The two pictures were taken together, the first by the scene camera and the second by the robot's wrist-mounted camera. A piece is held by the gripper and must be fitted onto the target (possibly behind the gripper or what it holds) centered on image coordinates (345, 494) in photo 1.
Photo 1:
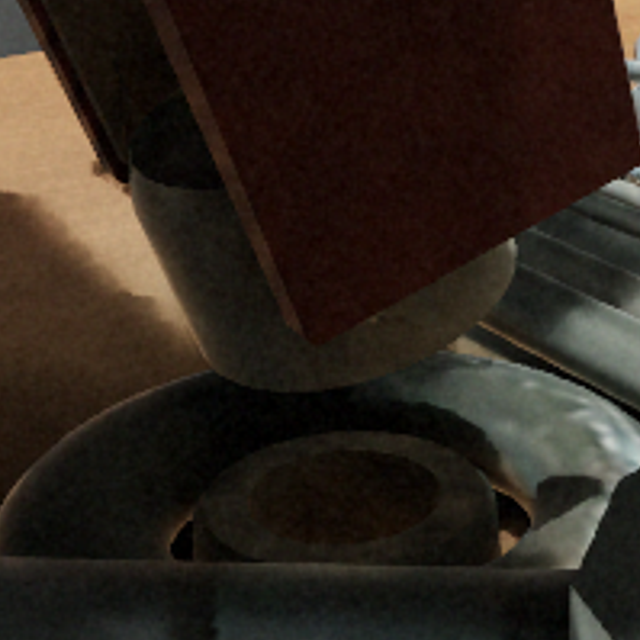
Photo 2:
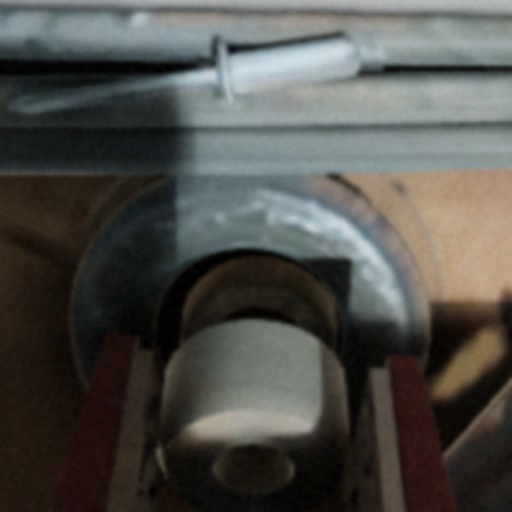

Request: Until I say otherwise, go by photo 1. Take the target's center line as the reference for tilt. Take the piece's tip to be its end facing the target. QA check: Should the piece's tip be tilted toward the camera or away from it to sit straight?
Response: The tip should be tilted 8.4° toward the camera.
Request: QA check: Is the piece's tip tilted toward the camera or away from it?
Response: The tip is tilted 8.4° away from the camera.
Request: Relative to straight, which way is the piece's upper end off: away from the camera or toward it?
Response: Its upper end is off toward the camera.
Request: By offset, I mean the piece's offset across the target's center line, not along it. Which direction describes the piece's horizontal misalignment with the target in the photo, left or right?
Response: Right
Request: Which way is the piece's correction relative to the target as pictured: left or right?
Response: Left
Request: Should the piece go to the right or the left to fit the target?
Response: It should go to the left.
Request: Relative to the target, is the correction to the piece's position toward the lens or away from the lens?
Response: Toward the lens
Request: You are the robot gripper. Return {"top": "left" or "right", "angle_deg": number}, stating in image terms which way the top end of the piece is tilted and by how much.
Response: {"top": "left", "angle_deg": 14.5}
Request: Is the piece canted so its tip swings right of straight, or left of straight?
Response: Right
